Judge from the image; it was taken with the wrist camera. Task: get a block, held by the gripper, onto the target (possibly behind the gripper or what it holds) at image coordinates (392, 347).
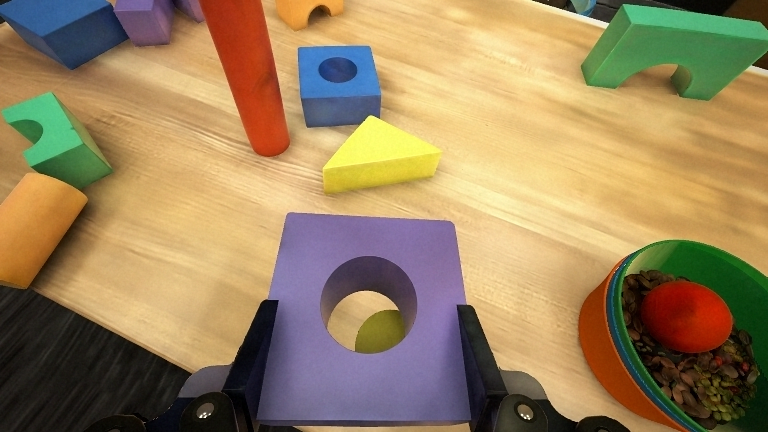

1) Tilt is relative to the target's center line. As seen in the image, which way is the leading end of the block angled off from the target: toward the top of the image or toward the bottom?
bottom
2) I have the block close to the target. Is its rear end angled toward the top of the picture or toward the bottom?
Top
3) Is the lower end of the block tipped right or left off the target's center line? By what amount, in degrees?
left, 0.5°
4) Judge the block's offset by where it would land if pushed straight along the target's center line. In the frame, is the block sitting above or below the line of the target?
Above
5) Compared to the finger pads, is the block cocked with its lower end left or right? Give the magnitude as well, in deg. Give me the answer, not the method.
left, 1.1°
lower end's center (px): [366, 329]
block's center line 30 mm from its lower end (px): [368, 307]
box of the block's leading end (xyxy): [267, 252, 454, 427]
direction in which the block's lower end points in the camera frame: [-0.08, 0.56, 0.82]
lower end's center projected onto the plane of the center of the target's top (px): [365, 334]
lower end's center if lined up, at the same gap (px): [396, 342]
